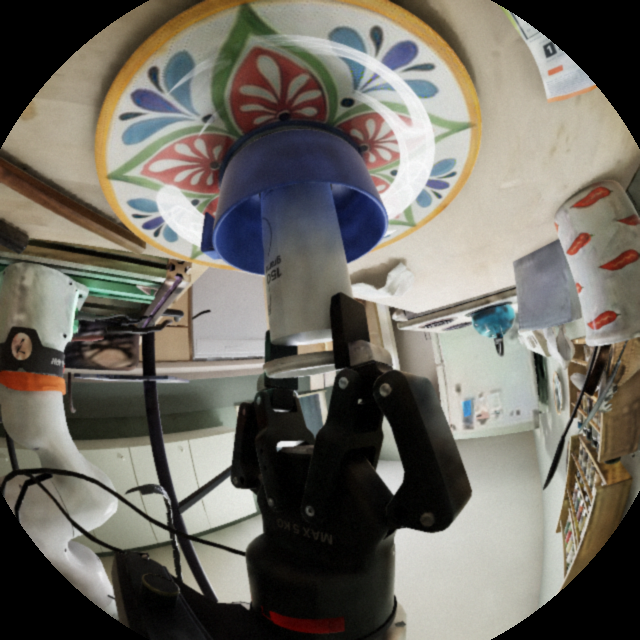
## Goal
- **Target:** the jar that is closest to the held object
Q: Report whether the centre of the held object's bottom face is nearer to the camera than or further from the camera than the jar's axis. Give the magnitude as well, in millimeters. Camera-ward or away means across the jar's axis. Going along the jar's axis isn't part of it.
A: Unclear from this view: somewhere between 7.0 mm nearer and 10.0 mm further. I'd look again from closer, or from another side.

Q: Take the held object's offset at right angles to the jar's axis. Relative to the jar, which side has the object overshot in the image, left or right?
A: Left

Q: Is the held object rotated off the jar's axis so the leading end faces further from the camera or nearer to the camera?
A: further

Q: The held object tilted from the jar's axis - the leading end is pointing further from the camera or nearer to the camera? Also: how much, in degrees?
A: further, 5 deg

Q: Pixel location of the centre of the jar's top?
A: [315, 338]

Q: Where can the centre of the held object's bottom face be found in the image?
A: [309, 360]

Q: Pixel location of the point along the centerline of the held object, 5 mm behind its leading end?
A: [311, 369]

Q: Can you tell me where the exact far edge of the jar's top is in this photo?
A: [315, 343]

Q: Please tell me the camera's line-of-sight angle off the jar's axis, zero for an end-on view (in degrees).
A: 82 deg

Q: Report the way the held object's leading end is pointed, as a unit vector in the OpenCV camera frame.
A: [-0.15, -0.95, 0.29]

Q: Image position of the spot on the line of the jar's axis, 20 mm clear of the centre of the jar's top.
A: [320, 374]

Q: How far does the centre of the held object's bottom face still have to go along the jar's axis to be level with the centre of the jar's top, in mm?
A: 12.1 mm

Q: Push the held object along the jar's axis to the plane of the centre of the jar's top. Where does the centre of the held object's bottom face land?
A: [307, 338]
